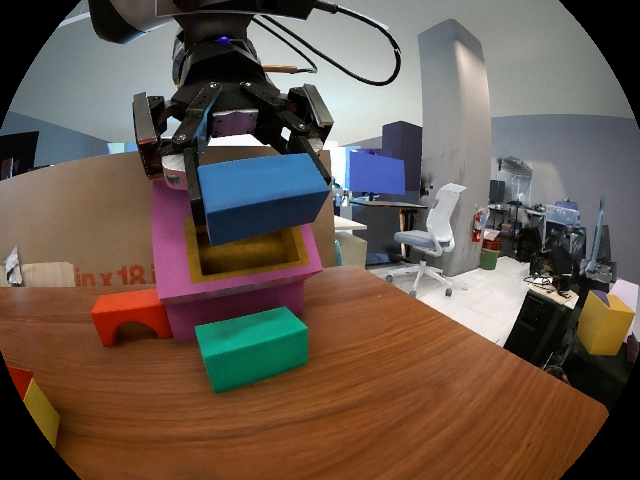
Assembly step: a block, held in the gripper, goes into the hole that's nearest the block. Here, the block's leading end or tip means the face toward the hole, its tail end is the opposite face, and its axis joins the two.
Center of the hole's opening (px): [248, 242]
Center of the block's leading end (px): [257, 212]
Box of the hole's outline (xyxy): [194, 215, 300, 276]
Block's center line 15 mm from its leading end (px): [261, 195]
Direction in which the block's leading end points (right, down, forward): [-0.32, 0.49, 0.81]
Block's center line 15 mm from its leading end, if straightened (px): [266, 199]
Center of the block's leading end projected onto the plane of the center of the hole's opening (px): [248, 227]
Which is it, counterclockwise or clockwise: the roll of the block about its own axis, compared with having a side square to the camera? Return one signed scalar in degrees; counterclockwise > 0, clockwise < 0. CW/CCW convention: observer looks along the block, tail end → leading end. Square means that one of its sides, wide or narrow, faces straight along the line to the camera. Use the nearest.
26
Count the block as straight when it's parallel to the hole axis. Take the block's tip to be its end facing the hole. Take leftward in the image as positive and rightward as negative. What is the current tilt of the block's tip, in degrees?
-11°
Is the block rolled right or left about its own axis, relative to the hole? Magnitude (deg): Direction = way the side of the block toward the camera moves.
5 deg right
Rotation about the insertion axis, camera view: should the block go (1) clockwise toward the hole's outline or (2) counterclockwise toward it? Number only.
1
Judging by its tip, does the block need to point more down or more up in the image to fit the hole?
up
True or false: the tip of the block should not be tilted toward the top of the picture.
False
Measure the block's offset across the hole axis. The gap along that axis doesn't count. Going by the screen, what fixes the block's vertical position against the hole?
Bring it lower
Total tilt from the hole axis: 13 deg
